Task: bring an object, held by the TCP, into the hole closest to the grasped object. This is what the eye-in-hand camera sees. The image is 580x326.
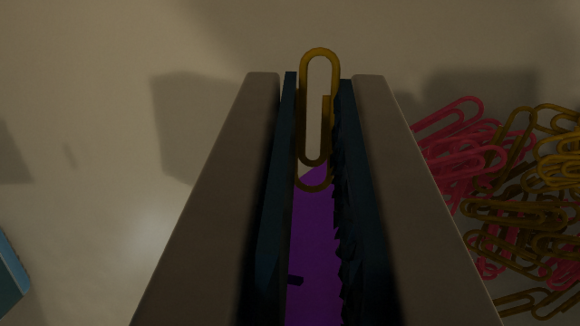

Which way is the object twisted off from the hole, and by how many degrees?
Counterclockwise, 11°
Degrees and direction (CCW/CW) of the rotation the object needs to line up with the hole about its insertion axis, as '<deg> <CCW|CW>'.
11 CW
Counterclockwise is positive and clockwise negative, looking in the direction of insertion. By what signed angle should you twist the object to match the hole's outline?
-11°
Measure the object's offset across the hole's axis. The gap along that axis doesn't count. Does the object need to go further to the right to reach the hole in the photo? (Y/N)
N
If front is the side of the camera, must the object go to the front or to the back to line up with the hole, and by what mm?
To the back, 3 mm.
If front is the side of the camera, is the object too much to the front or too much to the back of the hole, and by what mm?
Too much to the front, 3 mm.
